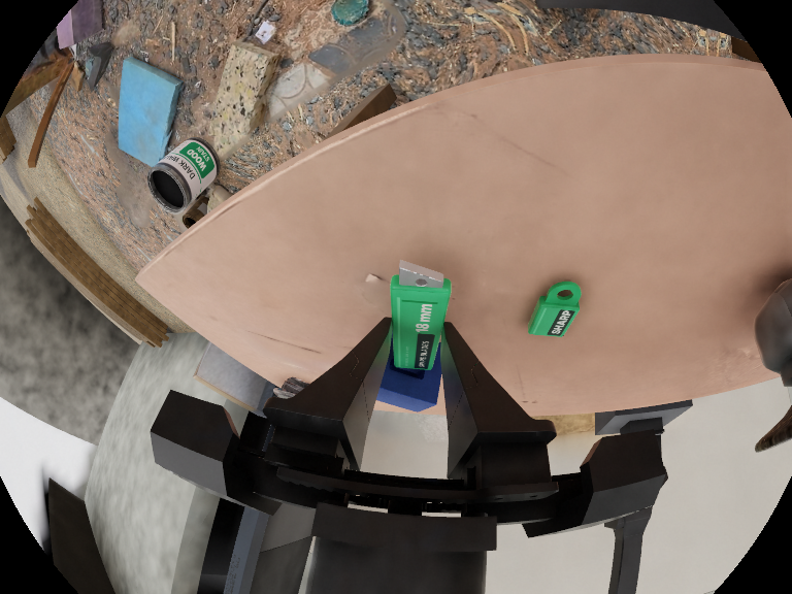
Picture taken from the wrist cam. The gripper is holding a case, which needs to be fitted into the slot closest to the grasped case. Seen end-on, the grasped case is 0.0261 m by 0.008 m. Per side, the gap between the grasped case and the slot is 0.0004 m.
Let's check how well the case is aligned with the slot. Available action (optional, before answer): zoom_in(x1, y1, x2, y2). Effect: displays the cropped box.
zoom_in(370, 260, 540, 430)
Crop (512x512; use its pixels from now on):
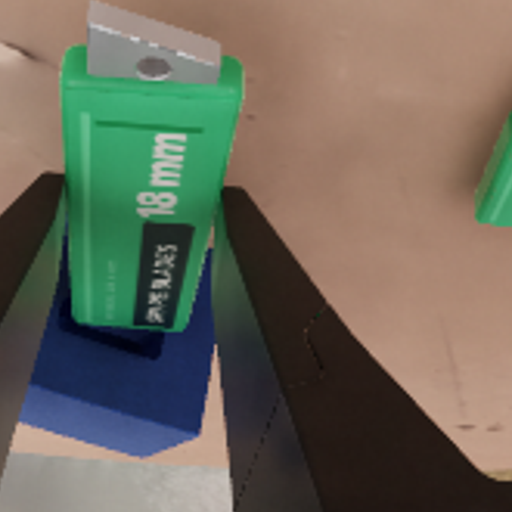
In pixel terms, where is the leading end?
(130, 313)
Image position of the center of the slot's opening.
(111, 329)
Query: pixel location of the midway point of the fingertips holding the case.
(151, 193)
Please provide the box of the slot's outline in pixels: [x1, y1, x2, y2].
[55, 294, 165, 362]
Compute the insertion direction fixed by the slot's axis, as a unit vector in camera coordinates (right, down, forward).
[-0.33, 0.49, 0.81]
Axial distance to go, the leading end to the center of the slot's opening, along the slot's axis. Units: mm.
11 mm
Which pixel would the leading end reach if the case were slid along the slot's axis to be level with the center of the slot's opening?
(112, 327)
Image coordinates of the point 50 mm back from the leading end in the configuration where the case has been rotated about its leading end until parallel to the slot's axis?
(235, 231)
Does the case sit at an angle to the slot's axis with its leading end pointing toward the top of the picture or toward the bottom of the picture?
down
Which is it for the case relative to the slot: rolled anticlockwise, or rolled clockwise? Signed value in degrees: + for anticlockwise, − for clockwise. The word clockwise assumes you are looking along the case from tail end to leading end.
6
